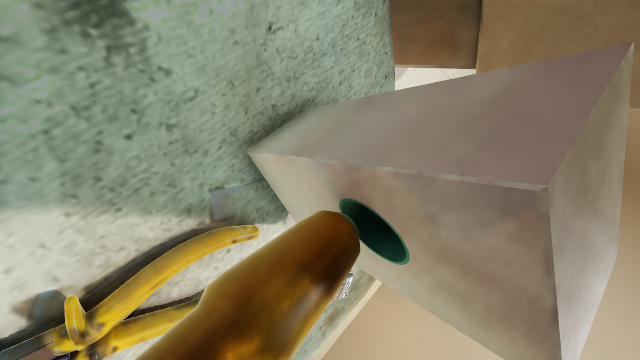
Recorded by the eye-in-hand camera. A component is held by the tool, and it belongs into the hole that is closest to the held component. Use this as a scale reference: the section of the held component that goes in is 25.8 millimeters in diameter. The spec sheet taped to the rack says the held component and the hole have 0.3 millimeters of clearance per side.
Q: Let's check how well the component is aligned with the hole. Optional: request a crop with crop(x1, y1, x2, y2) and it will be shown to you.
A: crop(190, 80, 470, 360)
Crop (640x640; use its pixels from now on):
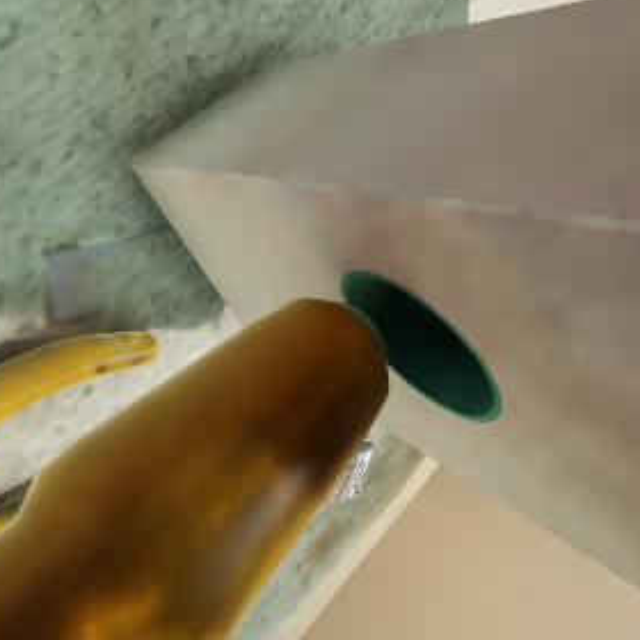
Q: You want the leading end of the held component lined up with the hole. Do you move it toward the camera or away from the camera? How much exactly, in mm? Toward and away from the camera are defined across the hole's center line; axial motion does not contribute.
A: Away, 0.5 mm
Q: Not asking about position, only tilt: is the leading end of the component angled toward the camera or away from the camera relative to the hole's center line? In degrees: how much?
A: Away, 12°
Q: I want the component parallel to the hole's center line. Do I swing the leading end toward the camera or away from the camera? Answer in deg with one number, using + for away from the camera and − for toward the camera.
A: -12
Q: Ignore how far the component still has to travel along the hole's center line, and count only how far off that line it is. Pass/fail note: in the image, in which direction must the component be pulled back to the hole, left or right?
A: Right
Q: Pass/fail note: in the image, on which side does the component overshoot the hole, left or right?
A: Left
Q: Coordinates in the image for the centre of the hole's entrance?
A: (413, 347)
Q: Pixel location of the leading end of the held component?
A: (355, 331)
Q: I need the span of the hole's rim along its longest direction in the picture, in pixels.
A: 192 px
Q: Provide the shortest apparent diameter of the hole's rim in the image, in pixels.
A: 68 px
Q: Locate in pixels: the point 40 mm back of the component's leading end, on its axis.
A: (125, 559)
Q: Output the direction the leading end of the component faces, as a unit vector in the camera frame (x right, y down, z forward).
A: [0.67, -0.50, 0.55]
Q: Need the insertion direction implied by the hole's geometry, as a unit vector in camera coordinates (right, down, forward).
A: [0.70, -0.61, 0.37]
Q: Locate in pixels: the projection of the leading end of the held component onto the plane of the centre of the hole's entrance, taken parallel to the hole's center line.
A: (376, 310)
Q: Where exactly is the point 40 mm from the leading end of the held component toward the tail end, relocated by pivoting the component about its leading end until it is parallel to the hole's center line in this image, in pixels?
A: (131, 558)
